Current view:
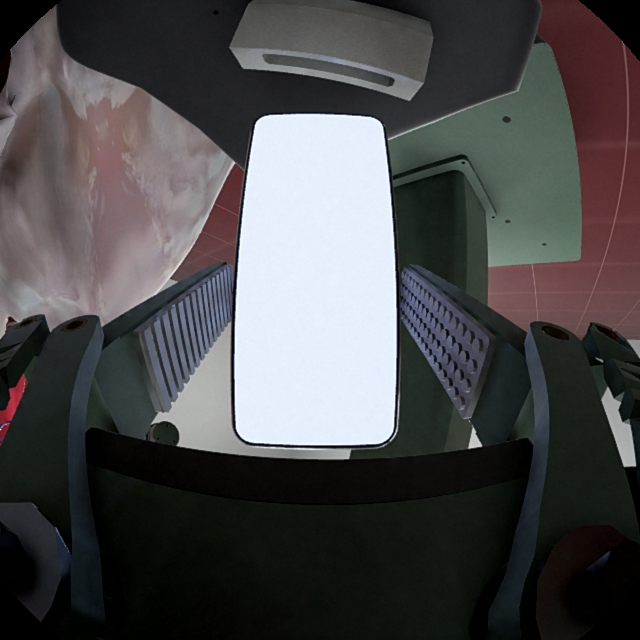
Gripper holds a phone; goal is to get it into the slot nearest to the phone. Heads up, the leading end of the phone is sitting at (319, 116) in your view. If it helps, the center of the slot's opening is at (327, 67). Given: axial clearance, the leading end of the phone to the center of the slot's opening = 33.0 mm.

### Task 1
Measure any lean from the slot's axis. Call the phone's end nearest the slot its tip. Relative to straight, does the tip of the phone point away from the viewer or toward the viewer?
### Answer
away

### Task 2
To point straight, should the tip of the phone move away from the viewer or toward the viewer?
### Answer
toward
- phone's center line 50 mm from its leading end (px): (317, 191)
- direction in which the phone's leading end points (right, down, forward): [0.01, -1.00, 0.07]
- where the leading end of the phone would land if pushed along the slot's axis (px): (333, 67)
